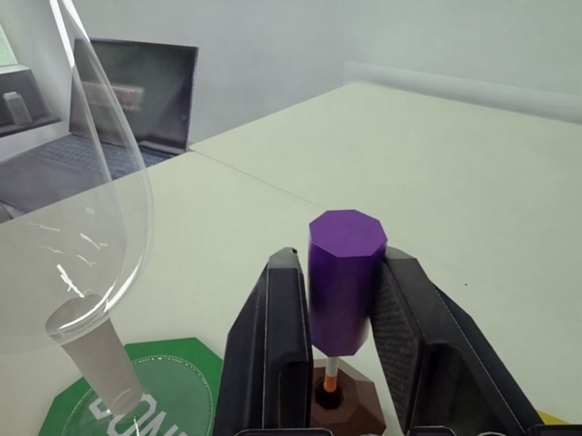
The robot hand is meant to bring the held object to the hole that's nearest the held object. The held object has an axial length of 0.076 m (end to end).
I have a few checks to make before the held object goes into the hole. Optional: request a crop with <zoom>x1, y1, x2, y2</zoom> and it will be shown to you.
<zoom>270, 316, 390, 436</zoom>
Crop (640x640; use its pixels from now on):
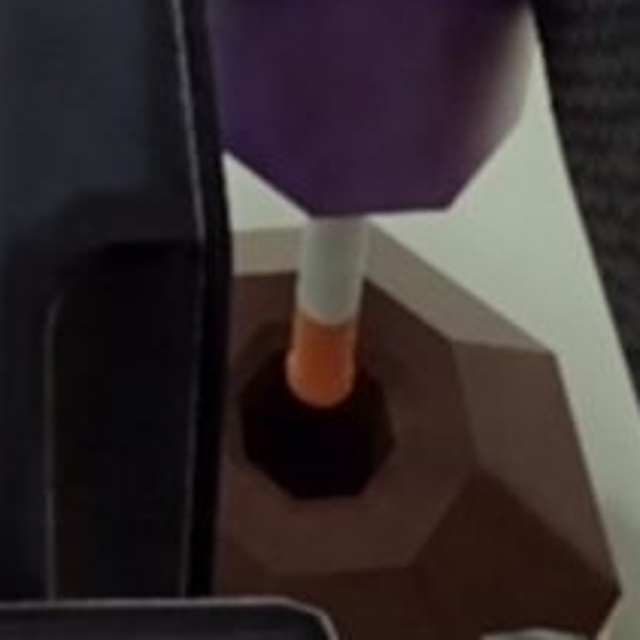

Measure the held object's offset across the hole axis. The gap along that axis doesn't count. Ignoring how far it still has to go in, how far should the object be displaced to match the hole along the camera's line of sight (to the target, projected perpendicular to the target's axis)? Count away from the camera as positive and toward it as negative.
+1.9 mm

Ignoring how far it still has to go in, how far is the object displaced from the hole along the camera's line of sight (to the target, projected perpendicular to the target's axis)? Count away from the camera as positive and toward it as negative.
-1.9 mm

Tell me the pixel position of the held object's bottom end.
(318, 386)

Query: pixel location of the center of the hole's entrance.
(316, 410)

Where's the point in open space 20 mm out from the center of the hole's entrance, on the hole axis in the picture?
(333, 258)

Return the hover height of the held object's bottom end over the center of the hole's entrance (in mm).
7.1 mm

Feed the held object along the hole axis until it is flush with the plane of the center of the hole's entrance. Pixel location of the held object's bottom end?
(312, 436)

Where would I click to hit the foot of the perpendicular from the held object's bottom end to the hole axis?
(322, 360)

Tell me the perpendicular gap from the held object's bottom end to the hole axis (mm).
1.9 mm
